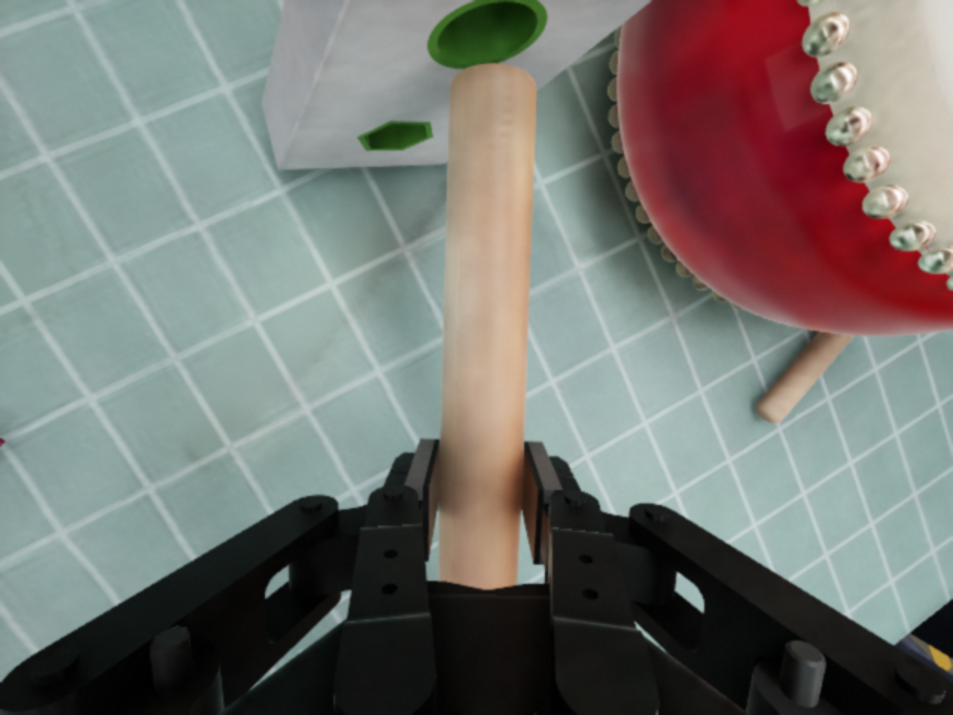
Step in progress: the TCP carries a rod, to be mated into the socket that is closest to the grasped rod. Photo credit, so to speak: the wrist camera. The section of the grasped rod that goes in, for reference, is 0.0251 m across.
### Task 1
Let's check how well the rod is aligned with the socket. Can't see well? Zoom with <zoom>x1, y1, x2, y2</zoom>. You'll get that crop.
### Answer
<zoom>260, 0, 720, 460</zoom>
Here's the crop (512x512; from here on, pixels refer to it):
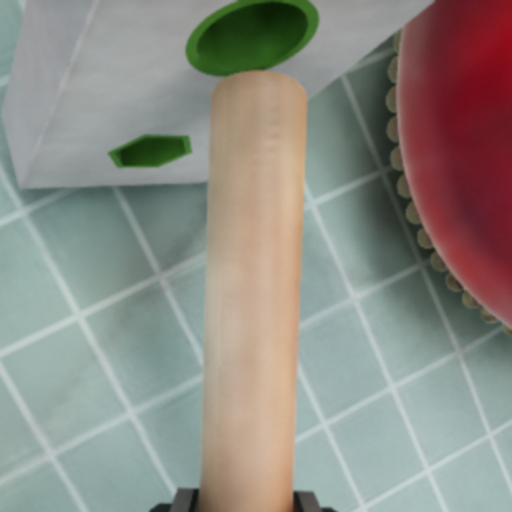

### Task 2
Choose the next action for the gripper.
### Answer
Tilt the rod's back end 13 deg right, pivoting on its leading end. Move the rod 7 mm to the near side. Then slide it straight in.
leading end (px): (259, 87)
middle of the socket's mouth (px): (251, 40)
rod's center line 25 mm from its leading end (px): (255, 190)
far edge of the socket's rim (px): (256, 67)
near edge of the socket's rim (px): (245, 6)
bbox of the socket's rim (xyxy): [196, 1, 308, 71]
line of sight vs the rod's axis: 69 deg
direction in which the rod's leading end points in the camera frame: [0.03, -0.98, -0.18]

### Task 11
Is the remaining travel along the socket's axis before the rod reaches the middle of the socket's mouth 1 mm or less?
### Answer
no
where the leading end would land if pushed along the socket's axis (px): (253, 56)
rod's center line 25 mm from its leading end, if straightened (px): (277, 187)
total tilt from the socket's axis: 13 deg
